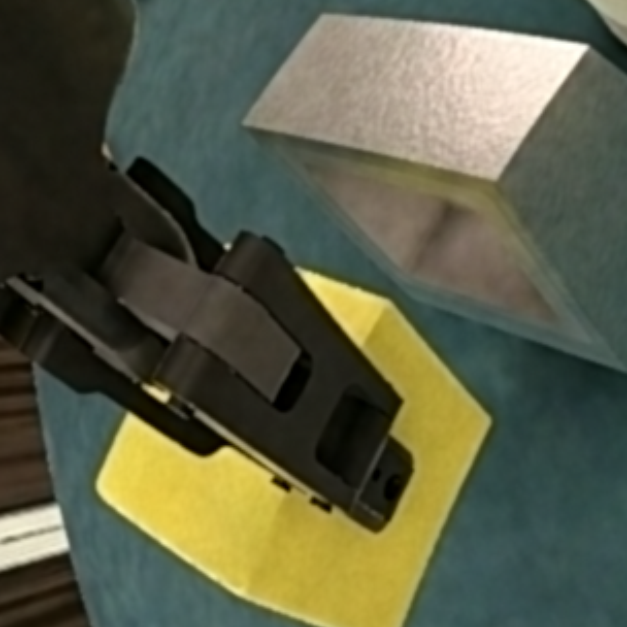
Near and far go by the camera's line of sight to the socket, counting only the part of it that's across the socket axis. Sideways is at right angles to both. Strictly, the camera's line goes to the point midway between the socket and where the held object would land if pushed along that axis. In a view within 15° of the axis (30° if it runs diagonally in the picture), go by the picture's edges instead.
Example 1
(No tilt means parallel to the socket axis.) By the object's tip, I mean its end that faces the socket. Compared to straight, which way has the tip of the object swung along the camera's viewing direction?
Away from the camera

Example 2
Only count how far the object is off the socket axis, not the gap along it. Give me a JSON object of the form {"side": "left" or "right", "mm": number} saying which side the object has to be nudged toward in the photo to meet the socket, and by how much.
{"side": "right", "mm": 7.9}

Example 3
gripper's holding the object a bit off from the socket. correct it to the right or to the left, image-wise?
to the right

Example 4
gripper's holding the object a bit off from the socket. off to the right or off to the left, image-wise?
to the left

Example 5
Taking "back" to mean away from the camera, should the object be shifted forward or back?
back

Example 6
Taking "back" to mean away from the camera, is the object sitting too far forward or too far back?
too far forward

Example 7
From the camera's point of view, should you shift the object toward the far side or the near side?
The far side

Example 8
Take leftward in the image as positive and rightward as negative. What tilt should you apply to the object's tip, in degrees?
4°
